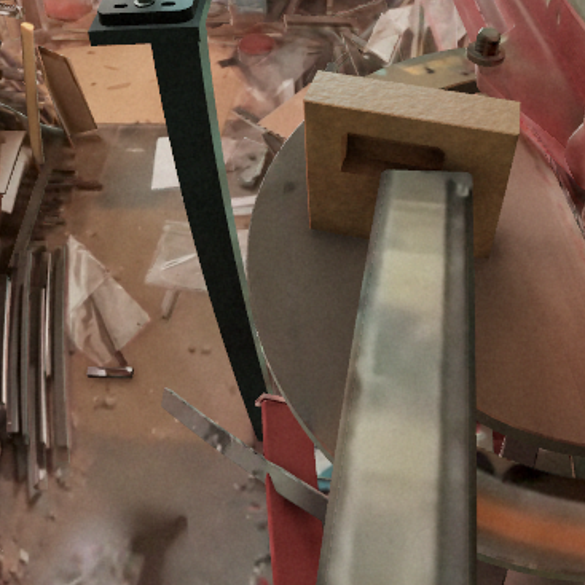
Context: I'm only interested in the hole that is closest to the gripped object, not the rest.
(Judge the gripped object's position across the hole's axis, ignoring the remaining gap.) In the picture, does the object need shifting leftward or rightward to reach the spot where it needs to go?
It needs shifting leftward.
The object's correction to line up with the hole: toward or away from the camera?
Toward
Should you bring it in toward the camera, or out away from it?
In toward the camera
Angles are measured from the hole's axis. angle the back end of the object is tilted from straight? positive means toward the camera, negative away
+6°
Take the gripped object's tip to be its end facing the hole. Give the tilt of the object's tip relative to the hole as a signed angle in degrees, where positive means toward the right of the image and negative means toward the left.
-8°
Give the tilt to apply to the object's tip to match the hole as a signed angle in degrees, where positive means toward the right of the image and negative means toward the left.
+8°
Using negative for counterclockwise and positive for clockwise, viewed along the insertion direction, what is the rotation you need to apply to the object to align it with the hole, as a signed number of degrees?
+2°
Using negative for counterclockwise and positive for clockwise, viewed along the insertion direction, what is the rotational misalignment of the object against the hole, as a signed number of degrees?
-2°
